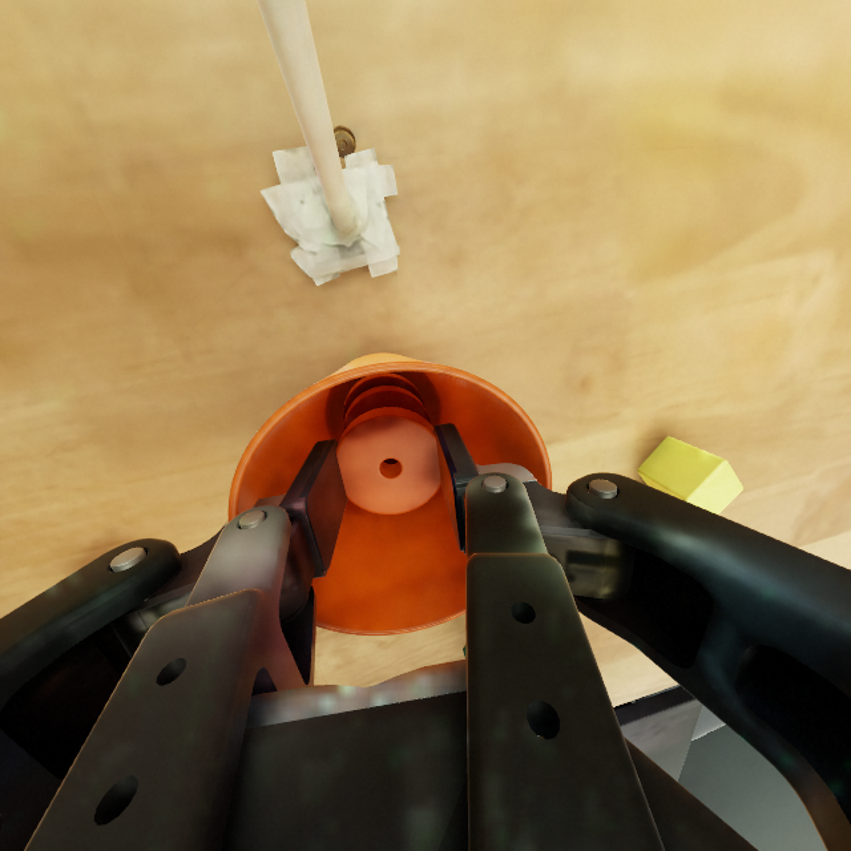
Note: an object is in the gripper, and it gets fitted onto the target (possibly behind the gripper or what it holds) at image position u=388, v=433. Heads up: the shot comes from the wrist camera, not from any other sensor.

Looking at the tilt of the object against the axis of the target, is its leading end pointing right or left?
right
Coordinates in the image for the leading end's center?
(391, 455)
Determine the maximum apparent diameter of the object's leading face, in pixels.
104 px
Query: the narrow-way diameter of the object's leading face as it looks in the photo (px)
93 px
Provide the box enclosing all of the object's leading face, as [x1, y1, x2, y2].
[338, 406, 442, 499]
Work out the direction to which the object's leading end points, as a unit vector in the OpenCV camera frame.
[-0.09, -0.36, 0.93]
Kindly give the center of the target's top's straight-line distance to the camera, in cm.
13.1 cm
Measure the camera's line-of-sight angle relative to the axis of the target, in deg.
23°
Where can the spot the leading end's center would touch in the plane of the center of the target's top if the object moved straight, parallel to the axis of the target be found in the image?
(387, 433)
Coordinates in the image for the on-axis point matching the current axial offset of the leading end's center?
(393, 455)
